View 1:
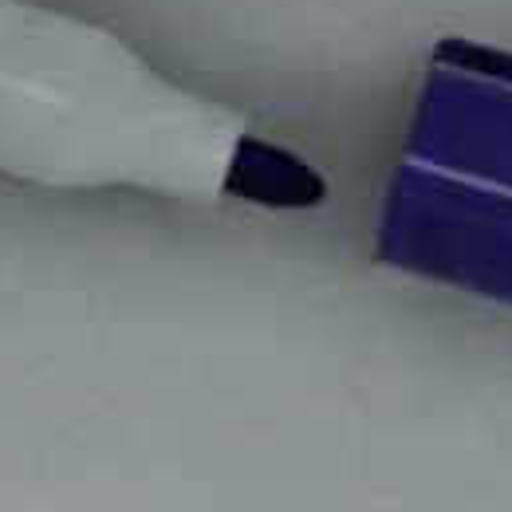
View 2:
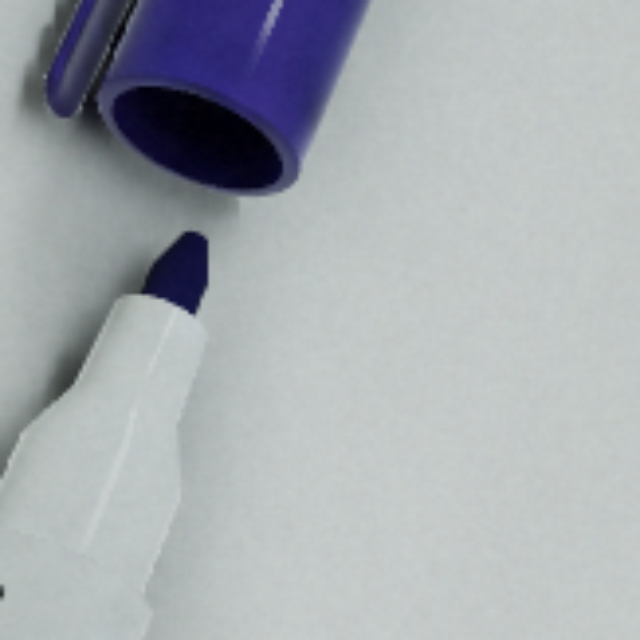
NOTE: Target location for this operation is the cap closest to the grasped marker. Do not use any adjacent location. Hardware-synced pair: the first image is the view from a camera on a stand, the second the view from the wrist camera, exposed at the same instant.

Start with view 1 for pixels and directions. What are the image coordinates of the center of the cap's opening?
(402, 162)
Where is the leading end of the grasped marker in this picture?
(326, 195)
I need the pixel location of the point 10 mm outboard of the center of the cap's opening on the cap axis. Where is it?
(272, 121)
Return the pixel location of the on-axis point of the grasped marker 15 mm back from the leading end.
(137, 129)
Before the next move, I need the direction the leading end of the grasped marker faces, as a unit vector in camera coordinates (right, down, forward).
[0.94, 0.32, -0.12]
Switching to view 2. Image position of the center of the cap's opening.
(196, 139)
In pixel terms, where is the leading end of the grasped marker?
(197, 232)
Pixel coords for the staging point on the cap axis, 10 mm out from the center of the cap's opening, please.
(142, 265)
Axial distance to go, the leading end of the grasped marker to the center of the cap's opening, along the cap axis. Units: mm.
4.7 mm
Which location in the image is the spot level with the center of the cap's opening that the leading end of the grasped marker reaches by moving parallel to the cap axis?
(222, 174)
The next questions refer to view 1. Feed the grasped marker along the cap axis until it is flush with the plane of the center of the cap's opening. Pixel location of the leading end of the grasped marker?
(386, 215)
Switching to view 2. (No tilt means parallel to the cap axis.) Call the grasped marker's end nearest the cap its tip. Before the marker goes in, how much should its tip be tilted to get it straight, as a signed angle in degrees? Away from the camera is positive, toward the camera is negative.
-5°
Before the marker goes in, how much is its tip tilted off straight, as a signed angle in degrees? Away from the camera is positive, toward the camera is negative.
+5°
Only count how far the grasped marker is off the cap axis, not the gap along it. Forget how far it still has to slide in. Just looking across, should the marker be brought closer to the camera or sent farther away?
closer
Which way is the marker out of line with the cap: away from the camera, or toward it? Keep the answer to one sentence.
It is out of line away from the camera.
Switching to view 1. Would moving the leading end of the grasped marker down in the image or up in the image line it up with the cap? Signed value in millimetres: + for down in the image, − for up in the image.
-4.1
